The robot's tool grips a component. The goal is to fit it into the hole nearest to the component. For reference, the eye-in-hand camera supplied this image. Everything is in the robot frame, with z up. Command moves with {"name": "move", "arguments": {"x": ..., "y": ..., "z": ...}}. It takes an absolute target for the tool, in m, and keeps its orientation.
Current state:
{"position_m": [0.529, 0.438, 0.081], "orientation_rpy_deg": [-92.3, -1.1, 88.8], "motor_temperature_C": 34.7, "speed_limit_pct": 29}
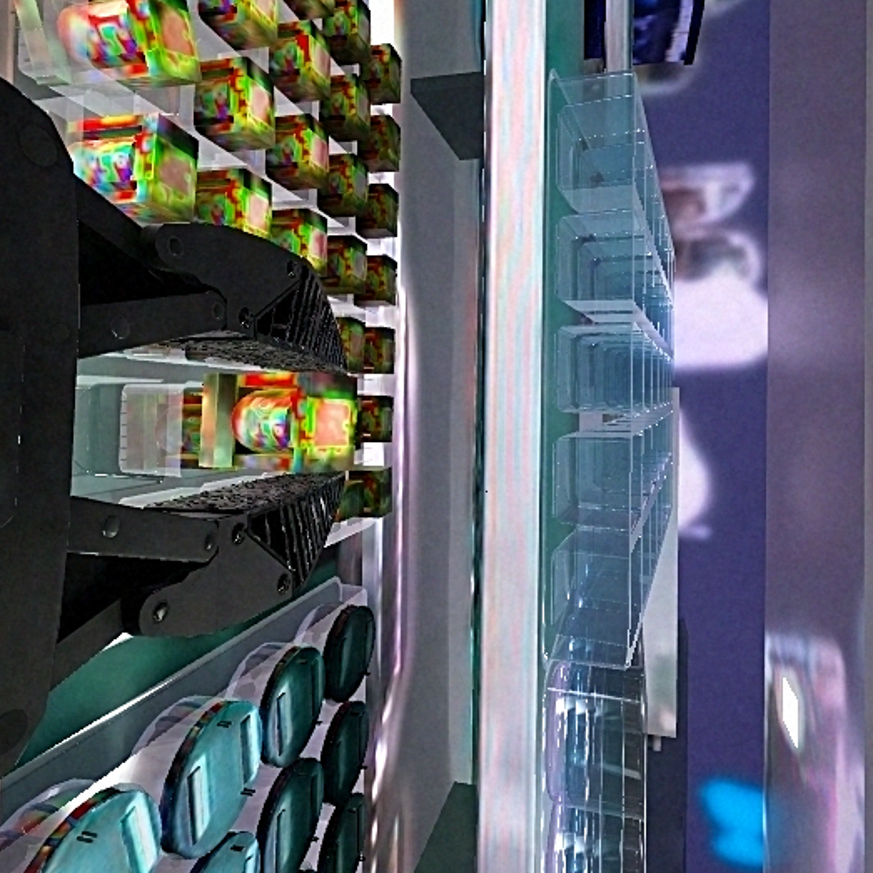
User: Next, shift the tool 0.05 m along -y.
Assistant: {"name": "move", "arguments": {"x": 0.529, "y": 0.388, "z": 0.081}}
